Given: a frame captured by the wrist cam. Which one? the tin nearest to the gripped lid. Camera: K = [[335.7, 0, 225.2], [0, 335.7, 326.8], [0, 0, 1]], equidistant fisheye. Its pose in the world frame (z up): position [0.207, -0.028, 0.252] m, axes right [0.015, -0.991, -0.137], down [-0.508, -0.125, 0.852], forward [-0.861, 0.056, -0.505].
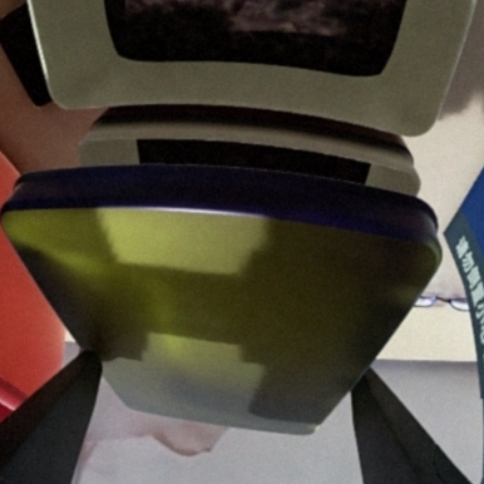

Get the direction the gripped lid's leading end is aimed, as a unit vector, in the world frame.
[-0.03, -0.02, -1.00]

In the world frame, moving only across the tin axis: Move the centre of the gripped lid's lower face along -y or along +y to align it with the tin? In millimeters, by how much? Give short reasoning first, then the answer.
Move right ≈ 4.4 mm, along [-0.07, -1.00, 0.00]
Move to the far side ≈ 1.0 mm, along [-1.00, 0.07, 0.00]
y: 4.4 × -1.0 + 1.0 × 0.07 = -4.3 mm
Answer: -y, 4.3 mm

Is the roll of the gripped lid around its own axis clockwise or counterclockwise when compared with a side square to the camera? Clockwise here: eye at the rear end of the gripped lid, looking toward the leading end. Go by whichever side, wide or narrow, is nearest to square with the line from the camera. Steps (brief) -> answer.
Across its leading end, its midline runs from (86, 322) to (357, 358)
Square to the camera, that would run from (81, 312) to (350, 366)
So it's rolled about 8° counterclockwise
Answer: counterclockwise

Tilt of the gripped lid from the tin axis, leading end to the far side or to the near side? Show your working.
Leading end at (216, 340)
10 mm back along its center line: (210, 367)
If it were straight, that would be at (211, 368)
The difference has a component of 0.4 px to the near side
At about 1.25 px/mm, that's 0.4 / 1.25 = 0.3 mm
Its rear end leans asin(0.3 / 10) = 2° that way, so its leading end points to the far side
Answer: far side

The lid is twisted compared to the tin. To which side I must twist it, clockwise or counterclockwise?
Clockwise

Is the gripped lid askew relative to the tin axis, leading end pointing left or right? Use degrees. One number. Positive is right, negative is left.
+1

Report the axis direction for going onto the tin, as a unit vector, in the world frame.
[0.00, 0.00, -1.00]

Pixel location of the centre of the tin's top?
(236, 293)

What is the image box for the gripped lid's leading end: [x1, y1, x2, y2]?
[6, 172, 449, 417]

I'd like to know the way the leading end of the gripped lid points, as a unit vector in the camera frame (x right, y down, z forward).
[0.16, -0.83, 0.53]

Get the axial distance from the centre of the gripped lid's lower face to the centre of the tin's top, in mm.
20.6 mm

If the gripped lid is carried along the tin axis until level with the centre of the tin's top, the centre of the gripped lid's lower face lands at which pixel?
(224, 290)
